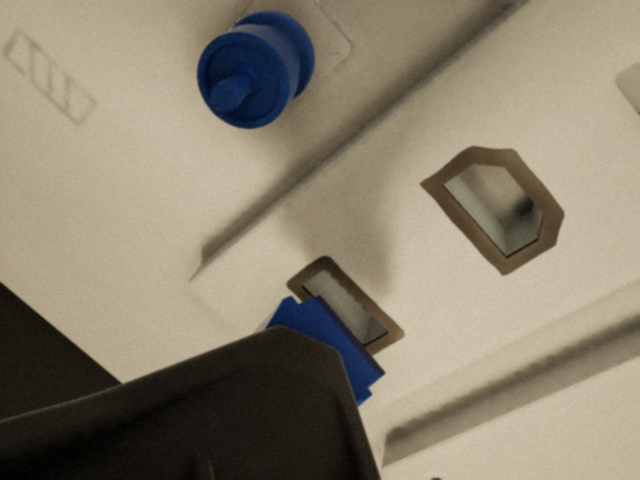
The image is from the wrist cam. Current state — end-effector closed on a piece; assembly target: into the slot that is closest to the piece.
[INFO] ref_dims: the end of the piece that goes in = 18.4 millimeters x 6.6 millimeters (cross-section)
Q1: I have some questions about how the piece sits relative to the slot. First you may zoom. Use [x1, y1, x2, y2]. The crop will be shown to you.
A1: [220, 190, 480, 450]
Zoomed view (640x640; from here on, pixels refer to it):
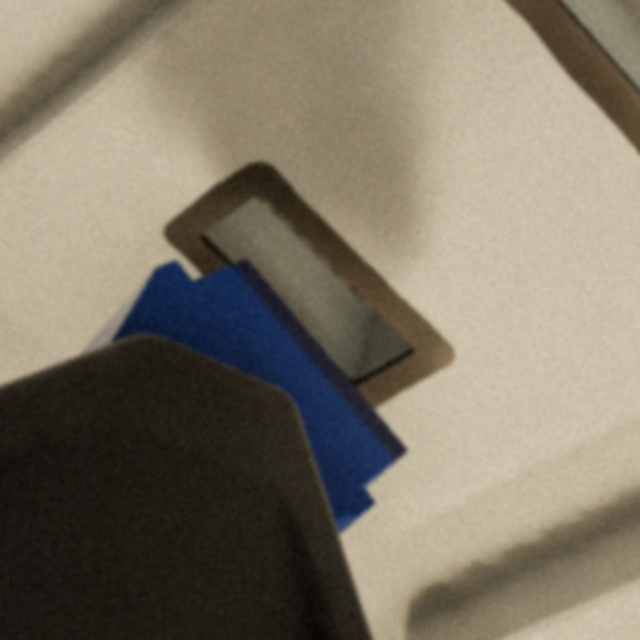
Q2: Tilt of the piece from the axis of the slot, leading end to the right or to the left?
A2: Right
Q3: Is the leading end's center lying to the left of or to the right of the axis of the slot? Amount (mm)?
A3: 1.2 mm right
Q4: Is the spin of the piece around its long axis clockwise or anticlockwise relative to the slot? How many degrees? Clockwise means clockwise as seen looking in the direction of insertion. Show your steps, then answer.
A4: Across its leading end, its midline runs from [222, 284] to [380, 476]
Matched to the slot, that would run from [237, 271] to [363, 488]
So it's rolled about 11° anticlockwise
Final answer: 11 degrees anticlockwise
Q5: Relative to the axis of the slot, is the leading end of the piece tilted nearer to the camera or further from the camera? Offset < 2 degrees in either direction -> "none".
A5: Further
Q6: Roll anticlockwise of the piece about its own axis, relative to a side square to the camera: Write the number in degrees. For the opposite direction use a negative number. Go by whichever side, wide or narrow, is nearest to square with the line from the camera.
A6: 11
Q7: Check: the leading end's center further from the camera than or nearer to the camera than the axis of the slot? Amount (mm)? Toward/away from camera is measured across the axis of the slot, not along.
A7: 2.3 mm nearer
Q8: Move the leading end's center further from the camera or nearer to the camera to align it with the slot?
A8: Further
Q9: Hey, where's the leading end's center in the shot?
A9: [299, 378]
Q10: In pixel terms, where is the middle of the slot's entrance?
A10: [308, 294]
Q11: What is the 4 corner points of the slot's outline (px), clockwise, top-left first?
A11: [196, 237], [260, 192], [418, 351], [352, 389]
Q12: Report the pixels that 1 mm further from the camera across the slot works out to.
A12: 9.5
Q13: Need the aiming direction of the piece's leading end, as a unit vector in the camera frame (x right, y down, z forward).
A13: [0.51, -0.13, 0.85]
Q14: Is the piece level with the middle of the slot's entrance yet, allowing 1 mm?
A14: No
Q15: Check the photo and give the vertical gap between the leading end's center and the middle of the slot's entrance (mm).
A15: 12.7
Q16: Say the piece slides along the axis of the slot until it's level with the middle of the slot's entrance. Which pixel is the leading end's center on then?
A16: [328, 277]
